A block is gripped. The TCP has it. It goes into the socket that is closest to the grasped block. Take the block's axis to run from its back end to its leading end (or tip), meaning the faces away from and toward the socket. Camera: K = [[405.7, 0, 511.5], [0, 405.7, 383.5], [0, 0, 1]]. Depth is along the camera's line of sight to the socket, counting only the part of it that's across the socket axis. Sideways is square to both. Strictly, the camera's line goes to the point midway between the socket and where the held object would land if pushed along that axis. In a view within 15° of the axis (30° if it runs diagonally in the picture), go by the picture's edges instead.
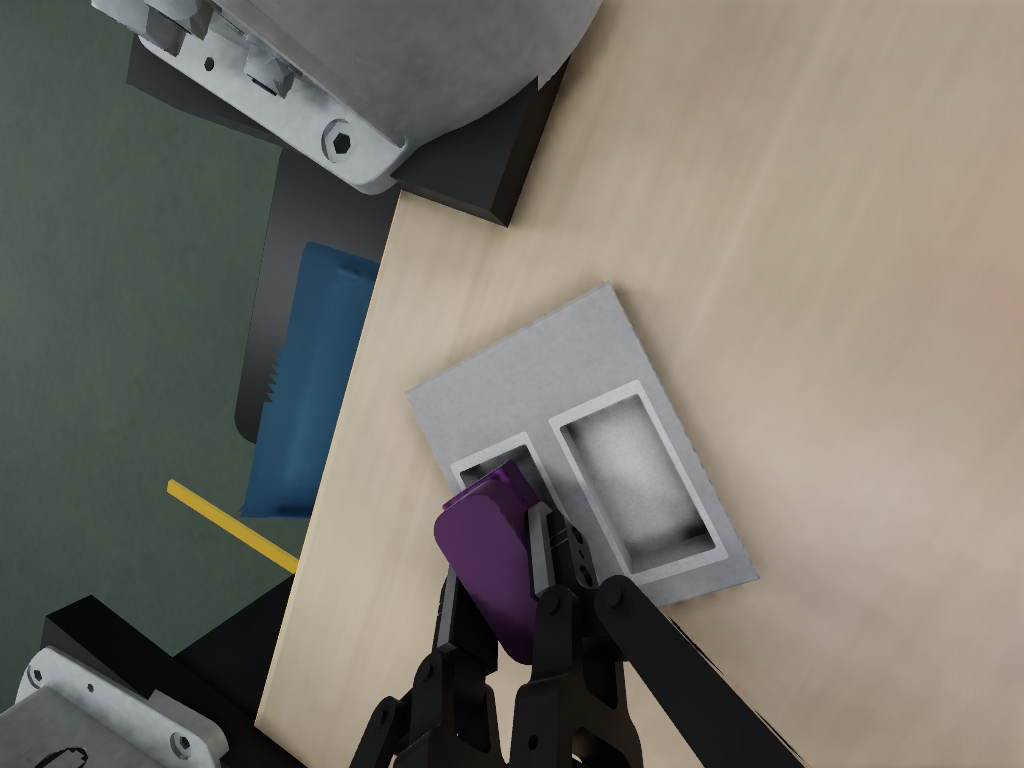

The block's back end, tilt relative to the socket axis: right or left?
Left
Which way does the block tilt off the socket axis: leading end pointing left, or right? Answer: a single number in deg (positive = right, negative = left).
2
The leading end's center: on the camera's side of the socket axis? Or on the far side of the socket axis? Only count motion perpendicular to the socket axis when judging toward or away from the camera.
Far side
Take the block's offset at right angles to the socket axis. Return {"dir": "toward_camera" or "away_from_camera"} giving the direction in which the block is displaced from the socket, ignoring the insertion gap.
{"dir": "away_from_camera"}
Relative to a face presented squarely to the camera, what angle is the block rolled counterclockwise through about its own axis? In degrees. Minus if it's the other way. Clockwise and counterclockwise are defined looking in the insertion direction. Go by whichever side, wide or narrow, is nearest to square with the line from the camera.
-24
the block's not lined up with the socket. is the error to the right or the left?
to the right
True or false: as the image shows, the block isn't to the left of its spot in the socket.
True
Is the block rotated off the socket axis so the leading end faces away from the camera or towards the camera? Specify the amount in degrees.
2° away
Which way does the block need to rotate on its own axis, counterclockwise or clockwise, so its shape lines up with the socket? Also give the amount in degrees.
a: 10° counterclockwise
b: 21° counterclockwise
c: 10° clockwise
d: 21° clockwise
c
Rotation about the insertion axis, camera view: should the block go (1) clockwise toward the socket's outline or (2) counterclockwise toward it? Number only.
1
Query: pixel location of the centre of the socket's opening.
(525, 527)
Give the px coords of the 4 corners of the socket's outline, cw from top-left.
(458, 472), (525, 442), (596, 586), (524, 608)
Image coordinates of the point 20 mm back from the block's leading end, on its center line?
(511, 562)
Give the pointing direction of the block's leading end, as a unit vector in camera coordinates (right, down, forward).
[0.29, -0.06, 0.96]
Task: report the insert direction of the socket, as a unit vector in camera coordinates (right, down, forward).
[0.28, -0.10, 0.96]
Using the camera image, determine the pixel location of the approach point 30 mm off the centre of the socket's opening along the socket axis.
(504, 564)
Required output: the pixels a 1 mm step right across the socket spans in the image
2.4
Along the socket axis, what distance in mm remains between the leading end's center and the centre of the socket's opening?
3 mm
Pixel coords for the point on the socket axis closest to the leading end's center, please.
(523, 530)
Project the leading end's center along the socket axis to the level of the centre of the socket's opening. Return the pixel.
(526, 536)
